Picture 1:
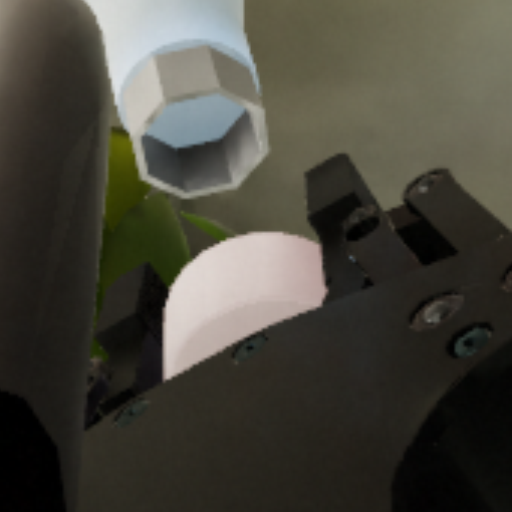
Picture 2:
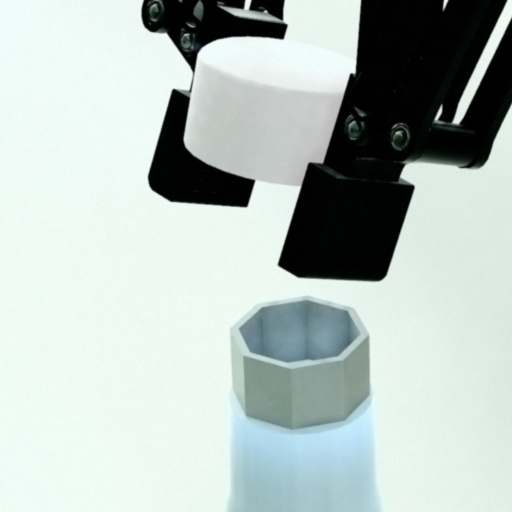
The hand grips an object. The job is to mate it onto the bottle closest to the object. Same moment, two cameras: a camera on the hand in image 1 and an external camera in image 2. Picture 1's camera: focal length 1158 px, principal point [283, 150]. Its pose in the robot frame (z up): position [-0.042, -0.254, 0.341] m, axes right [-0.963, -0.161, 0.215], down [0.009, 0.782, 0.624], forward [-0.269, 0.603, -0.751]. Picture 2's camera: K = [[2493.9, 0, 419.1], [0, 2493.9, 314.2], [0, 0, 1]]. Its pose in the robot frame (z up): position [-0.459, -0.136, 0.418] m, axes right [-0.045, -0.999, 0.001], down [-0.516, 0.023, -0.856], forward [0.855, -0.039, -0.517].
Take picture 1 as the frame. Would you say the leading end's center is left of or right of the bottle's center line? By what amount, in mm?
Right, 2.4 mm
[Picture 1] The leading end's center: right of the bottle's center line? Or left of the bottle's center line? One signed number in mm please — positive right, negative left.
2.4
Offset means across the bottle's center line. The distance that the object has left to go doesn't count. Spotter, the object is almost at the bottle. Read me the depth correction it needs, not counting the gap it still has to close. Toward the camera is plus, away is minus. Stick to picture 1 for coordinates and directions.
+4.7 mm
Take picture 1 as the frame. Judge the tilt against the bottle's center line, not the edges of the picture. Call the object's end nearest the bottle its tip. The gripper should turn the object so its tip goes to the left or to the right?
So the tip goes to the left.
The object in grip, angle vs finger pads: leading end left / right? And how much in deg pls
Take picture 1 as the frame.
Can't tell exactly from this view: somewhere between 40° left and 15° right. I'd look again from closer, or from another side.
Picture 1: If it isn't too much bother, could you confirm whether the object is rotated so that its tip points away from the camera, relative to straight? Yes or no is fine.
Yes
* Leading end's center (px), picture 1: [264, 317]
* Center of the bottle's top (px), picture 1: [201, 144]
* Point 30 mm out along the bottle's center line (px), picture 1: [233, 266]
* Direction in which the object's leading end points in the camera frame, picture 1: [-0.09, -0.46, 0.89]
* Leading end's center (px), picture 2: [272, 154]
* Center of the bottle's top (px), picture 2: [299, 331]
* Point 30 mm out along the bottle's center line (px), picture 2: [295, 181]
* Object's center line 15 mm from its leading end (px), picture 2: [286, 69]
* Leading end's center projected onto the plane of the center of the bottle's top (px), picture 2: [278, 343]
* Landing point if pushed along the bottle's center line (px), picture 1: [220, 161]
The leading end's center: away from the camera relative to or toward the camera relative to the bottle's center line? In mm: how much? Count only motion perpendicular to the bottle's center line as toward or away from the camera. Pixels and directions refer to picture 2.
Toward, 3.7 mm
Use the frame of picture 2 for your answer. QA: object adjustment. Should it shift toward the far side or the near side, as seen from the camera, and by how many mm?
Far side, 3.7 mm
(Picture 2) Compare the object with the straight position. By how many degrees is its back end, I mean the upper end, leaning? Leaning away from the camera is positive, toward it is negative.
+9°
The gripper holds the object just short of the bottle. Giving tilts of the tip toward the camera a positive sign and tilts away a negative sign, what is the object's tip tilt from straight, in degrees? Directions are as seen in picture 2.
+9°
